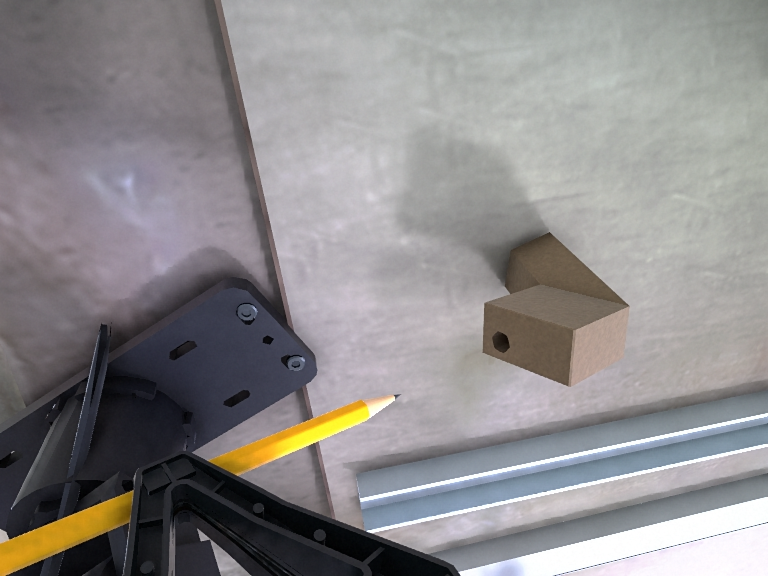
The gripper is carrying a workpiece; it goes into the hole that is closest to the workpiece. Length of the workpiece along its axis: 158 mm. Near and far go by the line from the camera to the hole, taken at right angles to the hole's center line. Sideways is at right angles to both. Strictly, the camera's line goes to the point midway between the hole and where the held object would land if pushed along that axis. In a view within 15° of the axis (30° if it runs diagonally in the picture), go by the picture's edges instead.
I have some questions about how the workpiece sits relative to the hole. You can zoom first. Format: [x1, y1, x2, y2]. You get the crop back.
[300, 260, 540, 500]
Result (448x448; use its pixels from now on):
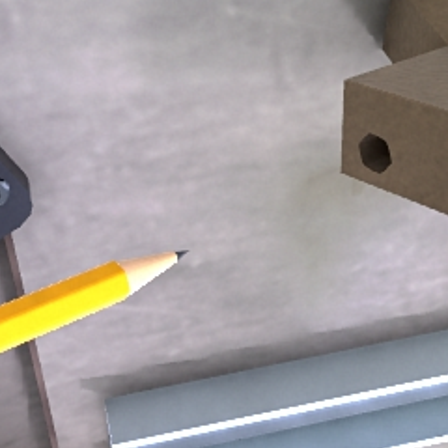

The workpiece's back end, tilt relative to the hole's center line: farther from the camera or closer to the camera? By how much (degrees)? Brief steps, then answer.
If it were straight, the workpiece would be seen about 55° from end-on
It's seen about 57° from end-on
Its back end leans 57 - 55 = 2° farther from the camera, so its leading end points closer to the camera
Answer: Farther, 2°

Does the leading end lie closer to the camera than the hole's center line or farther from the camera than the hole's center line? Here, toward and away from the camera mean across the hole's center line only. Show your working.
Leading end at [189, 250], hole at [374, 153]
Gap along the axis ≈ 51.4 mm
Pushed straight in, it lands at [367, 175]
Its miss has a component of 15.2 px farther from the camera
Scale that way ≈ 3.4 px/mm
Offset = 15.2 / 3.4 = 4.5 mm
Answer: Farther
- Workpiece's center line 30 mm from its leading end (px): [50, 308]
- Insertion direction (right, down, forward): [0.78, -0.20, 0.60]
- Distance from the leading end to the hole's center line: 5.8 mm
